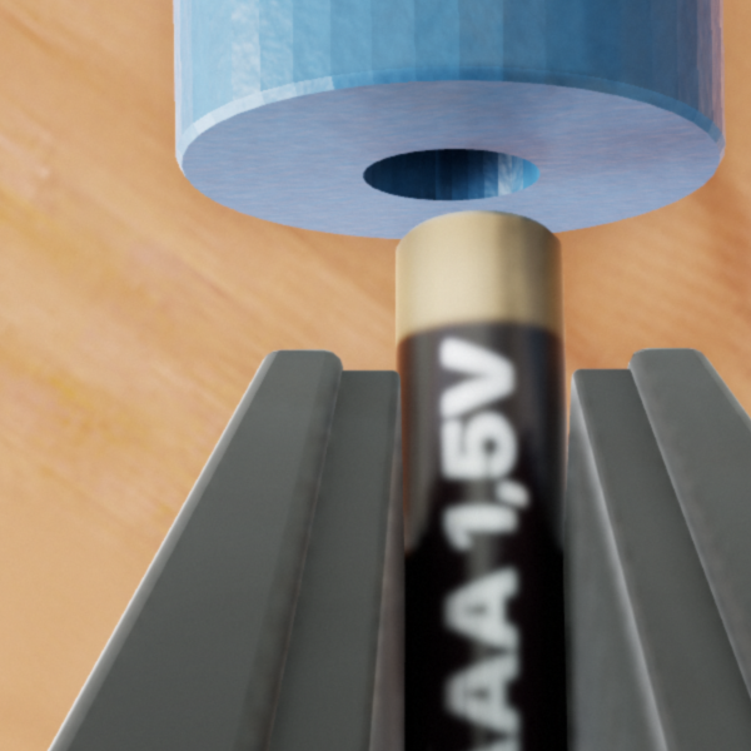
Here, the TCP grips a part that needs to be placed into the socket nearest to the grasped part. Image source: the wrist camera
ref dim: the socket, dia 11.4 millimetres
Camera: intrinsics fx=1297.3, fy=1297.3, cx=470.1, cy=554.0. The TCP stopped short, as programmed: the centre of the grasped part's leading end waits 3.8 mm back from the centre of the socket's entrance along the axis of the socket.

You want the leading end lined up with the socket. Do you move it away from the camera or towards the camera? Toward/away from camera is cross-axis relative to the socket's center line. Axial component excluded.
away
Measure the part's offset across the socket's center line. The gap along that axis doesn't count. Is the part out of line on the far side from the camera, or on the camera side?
On the camera side, 2.5 mm.
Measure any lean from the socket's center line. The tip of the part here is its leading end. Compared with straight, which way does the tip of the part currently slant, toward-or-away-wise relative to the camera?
Away from the camera
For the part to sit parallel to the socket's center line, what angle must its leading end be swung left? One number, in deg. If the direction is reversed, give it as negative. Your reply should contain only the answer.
0
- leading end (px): (479, 225)
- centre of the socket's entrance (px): (451, 176)
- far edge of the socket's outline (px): (452, 200)
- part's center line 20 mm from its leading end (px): (482, 538)
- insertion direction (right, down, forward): [-0.02, -1.00, 0.00]
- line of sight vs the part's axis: 64°
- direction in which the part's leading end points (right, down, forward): [-0.01, -0.98, 0.20]
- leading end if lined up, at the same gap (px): (452, 236)
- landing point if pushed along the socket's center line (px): (478, 164)
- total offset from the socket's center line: 3.1 mm
